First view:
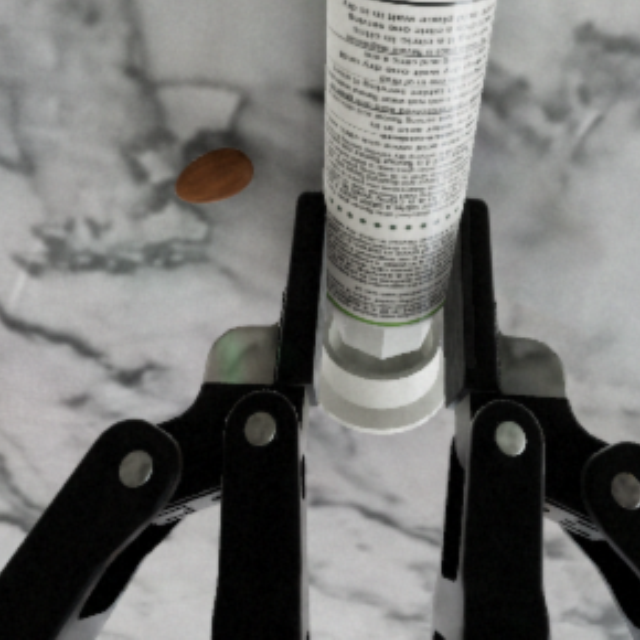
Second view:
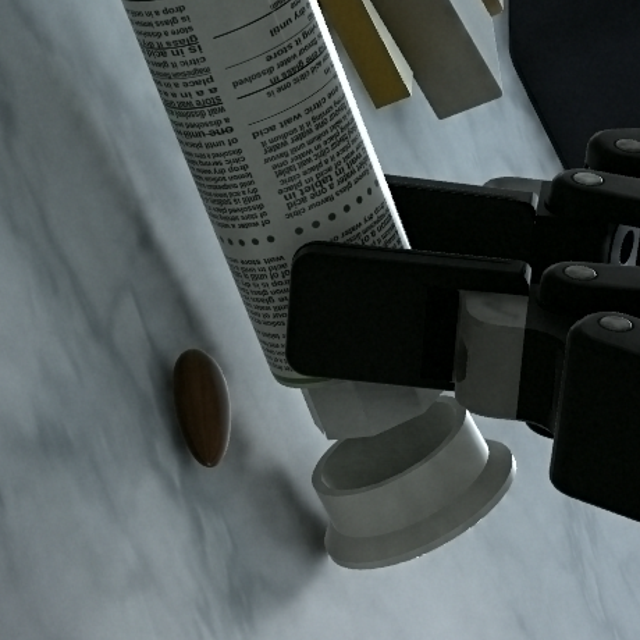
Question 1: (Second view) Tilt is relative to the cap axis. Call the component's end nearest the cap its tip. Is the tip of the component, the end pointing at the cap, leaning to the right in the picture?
No
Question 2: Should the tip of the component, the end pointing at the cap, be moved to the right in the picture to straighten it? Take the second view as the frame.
Yes
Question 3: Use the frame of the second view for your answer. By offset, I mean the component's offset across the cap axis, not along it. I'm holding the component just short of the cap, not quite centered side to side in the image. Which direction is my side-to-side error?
Rightward.
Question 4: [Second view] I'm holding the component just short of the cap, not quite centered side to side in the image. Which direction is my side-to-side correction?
Leftward.
